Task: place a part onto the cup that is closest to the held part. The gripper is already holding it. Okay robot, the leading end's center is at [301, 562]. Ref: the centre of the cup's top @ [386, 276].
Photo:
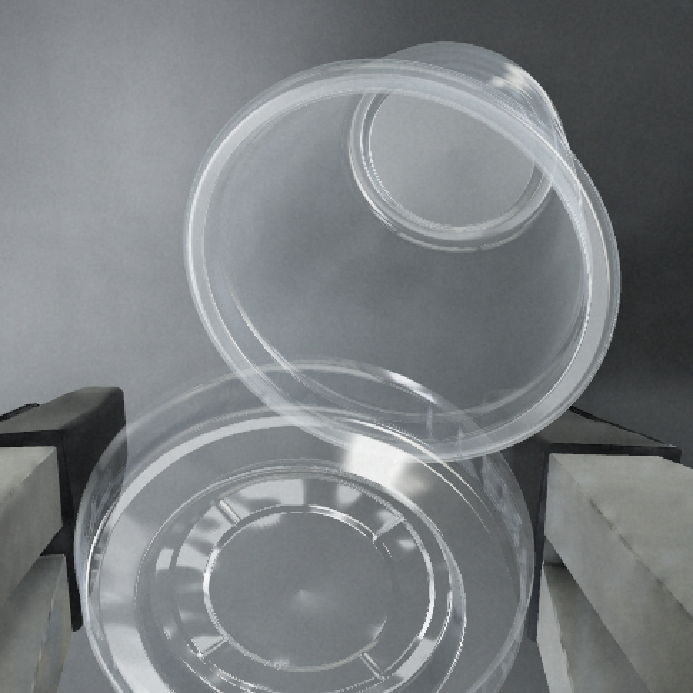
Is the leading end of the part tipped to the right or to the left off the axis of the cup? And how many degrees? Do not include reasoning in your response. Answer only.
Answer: Left, 13.1 degrees
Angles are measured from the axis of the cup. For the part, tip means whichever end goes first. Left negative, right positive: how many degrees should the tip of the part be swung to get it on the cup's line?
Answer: 13.1°
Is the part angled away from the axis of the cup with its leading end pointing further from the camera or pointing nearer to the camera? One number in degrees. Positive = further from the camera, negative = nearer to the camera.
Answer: 9.6
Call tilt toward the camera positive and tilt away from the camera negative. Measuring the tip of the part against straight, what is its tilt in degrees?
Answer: -9.6°
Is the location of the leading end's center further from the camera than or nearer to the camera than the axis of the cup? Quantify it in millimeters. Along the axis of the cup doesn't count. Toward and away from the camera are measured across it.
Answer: Further, 30 mm
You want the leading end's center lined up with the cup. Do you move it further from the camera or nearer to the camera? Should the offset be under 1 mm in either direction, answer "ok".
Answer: Nearer
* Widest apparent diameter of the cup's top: 453 px
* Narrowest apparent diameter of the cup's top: 389 px
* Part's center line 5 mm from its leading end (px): [300, 593]
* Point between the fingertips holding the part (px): [300, 408]
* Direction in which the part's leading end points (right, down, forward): [0.07, -0.30, 0.95]
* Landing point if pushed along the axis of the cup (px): [321, 516]
